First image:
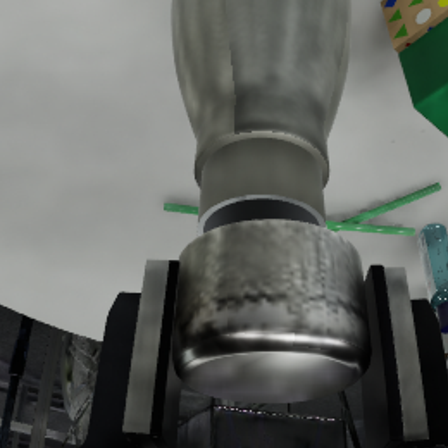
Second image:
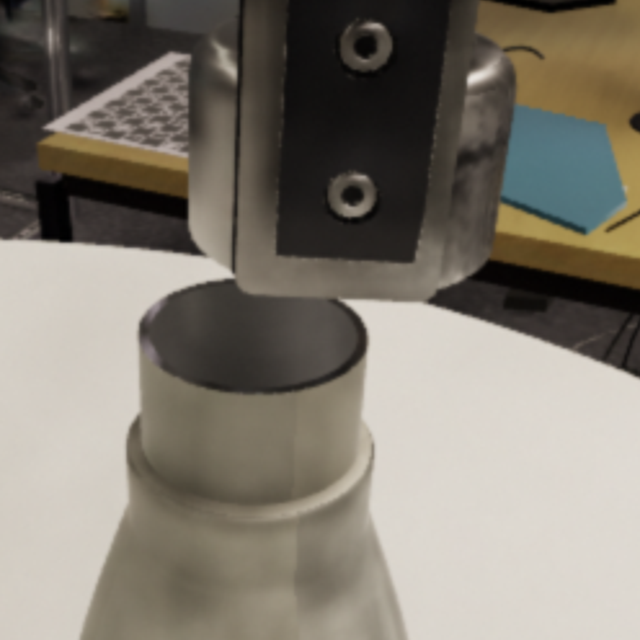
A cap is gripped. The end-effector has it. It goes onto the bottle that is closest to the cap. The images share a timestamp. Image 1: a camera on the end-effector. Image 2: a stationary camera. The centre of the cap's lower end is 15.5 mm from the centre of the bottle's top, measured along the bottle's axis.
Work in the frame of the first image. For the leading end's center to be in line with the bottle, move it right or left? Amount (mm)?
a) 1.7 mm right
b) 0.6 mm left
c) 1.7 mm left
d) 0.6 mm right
c
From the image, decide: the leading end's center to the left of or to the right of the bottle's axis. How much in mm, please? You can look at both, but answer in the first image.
1.7 mm right
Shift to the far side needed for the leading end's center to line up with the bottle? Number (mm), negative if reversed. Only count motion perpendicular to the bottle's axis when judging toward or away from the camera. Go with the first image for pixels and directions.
10.8
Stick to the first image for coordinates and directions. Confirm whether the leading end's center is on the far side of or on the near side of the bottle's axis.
near side
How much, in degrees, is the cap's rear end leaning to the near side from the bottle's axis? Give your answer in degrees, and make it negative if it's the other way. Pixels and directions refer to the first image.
0
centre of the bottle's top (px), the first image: (261, 233)
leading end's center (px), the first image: (269, 265)
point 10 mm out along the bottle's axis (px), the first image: (262, 268)
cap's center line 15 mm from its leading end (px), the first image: (270, 328)
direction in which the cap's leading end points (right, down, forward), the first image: [0.00, -0.68, 0.73]
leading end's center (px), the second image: (339, 236)
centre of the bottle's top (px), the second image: (253, 329)
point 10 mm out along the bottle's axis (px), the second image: (255, 265)
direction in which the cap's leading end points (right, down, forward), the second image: [-0.04, 0.89, 0.45]
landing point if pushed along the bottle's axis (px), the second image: (331, 338)
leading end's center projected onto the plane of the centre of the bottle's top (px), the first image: (268, 208)
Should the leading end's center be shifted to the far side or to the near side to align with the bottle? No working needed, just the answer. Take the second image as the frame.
far side
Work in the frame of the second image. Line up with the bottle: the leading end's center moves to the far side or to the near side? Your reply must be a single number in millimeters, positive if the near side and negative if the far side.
-1.2
